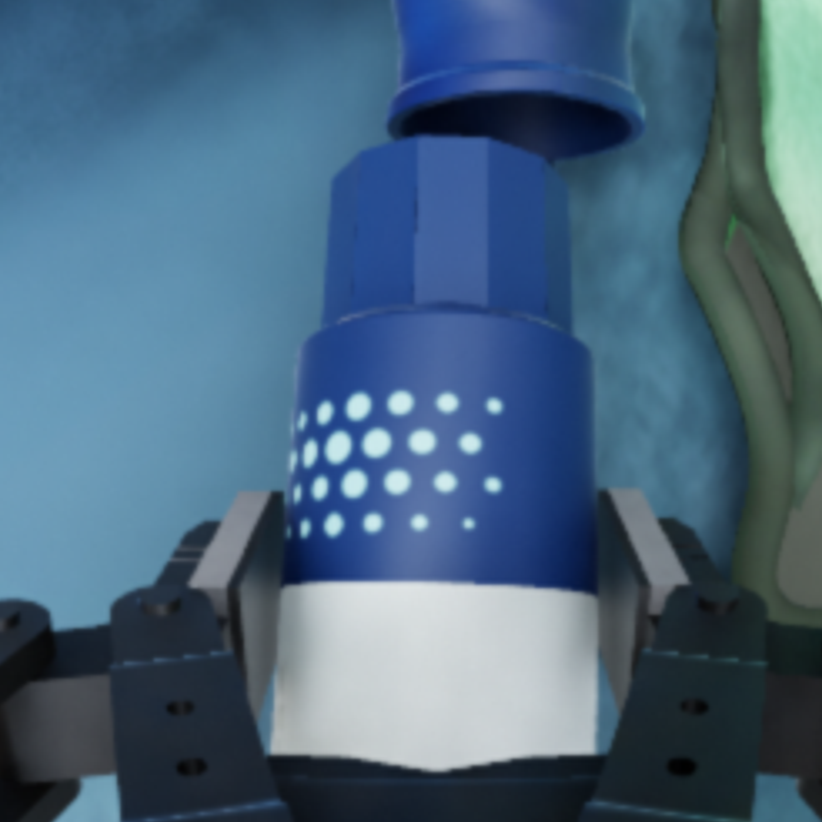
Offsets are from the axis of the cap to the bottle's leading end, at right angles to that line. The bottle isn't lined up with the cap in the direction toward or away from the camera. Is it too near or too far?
Too near
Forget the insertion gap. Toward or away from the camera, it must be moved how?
Away from the camera
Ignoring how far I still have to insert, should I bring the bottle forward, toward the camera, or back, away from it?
I should bring it back.
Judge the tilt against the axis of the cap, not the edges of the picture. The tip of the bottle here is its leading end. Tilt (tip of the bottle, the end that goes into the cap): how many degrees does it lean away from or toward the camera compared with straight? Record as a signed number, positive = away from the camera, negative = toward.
15°
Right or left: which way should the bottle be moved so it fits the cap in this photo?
right
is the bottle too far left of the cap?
yes
